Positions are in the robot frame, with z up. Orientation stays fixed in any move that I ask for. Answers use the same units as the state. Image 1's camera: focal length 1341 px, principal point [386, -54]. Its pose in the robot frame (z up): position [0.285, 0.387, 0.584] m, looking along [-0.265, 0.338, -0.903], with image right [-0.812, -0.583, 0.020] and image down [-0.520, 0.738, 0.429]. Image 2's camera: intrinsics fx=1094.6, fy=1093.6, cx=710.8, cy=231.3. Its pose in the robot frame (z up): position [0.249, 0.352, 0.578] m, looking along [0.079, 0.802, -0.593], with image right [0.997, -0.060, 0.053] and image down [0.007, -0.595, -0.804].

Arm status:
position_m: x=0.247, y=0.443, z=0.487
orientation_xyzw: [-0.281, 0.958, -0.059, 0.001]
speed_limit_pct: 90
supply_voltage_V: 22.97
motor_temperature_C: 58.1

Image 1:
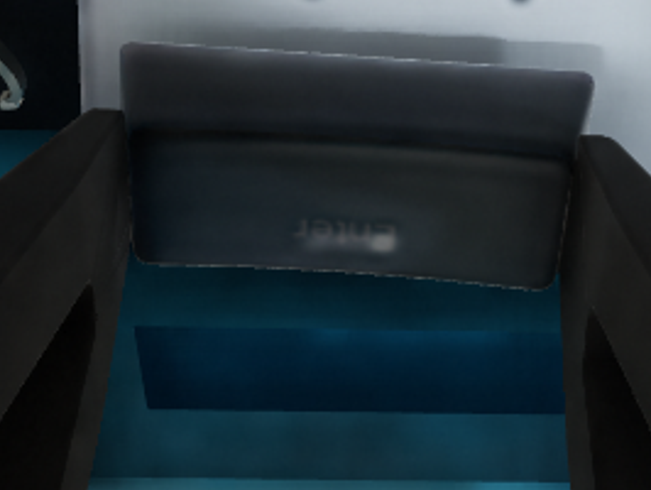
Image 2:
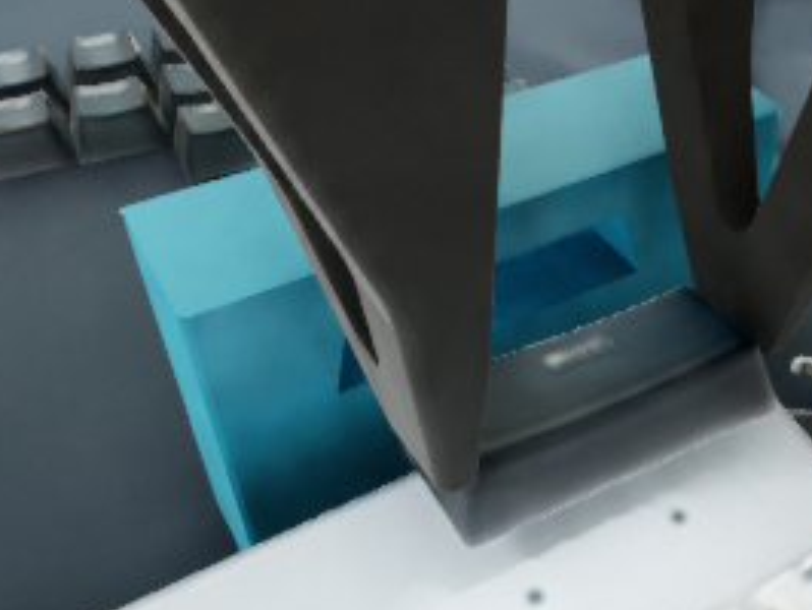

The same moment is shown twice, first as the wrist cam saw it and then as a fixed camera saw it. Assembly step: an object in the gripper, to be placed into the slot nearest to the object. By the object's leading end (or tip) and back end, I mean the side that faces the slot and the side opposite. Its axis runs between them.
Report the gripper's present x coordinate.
0.247 m
